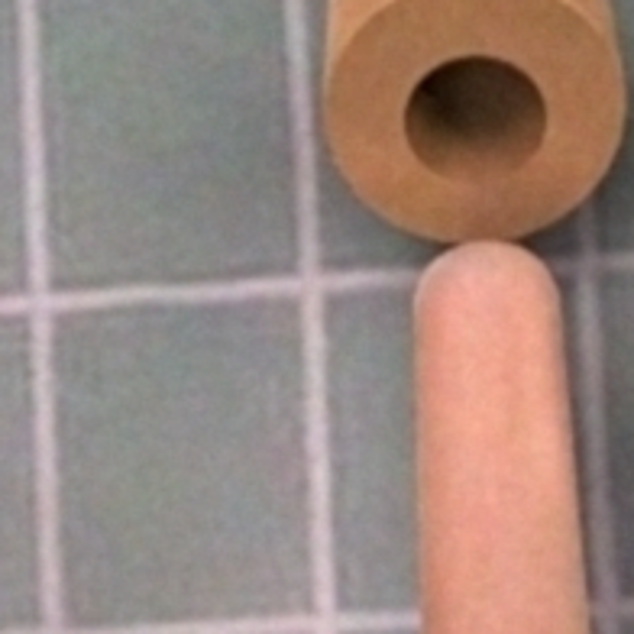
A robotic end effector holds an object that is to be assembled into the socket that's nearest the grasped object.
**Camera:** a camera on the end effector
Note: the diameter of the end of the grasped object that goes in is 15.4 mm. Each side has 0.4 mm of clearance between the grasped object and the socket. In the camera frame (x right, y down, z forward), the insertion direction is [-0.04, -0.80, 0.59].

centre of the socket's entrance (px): (475, 122)
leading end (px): (484, 277)
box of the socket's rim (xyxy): [403, 55, 546, 183]
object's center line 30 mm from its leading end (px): (498, 507)
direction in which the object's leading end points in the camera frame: [-0.04, -0.86, 0.50]
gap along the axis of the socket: 20 mm
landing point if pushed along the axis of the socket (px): (477, 166)
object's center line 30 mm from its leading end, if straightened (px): (498, 485)
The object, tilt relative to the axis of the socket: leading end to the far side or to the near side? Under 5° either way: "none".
near side
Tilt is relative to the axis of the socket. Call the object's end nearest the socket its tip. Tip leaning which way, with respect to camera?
Toward the camera.
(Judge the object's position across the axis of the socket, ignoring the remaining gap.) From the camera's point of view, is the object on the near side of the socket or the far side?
The far side.
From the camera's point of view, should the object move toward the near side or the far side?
Toward the near side.
